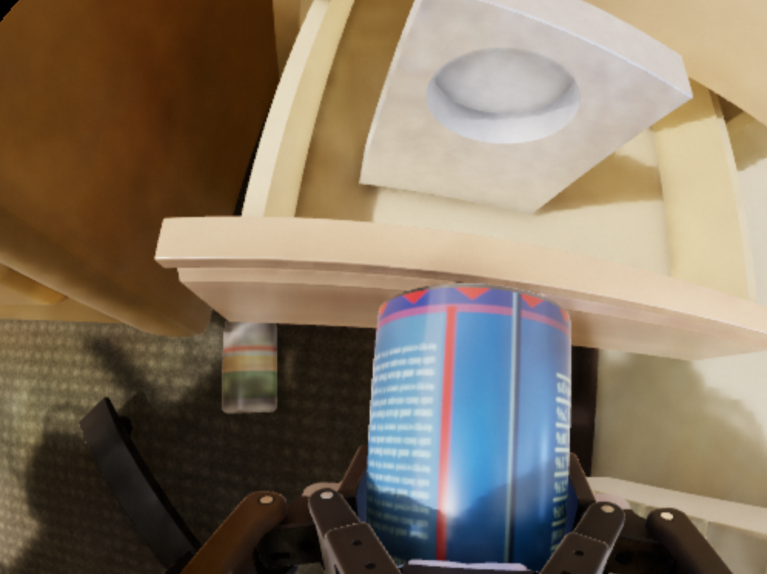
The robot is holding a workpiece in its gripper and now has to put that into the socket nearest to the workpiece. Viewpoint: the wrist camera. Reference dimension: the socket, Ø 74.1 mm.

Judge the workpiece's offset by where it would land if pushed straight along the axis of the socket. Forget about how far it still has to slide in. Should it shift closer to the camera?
No
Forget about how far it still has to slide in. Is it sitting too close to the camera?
Yes
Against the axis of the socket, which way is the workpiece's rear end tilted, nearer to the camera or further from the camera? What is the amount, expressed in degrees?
Nearer, 5 deg
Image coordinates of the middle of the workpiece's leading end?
x=474, y=318
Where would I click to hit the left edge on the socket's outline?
x=426, y=101
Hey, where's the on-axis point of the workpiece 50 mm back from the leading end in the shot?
x=468, y=449
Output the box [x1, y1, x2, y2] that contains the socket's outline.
[426, 47, 580, 143]
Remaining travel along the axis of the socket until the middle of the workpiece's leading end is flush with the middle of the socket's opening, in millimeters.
113 mm
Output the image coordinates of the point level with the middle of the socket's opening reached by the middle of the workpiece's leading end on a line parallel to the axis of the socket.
x=482, y=95
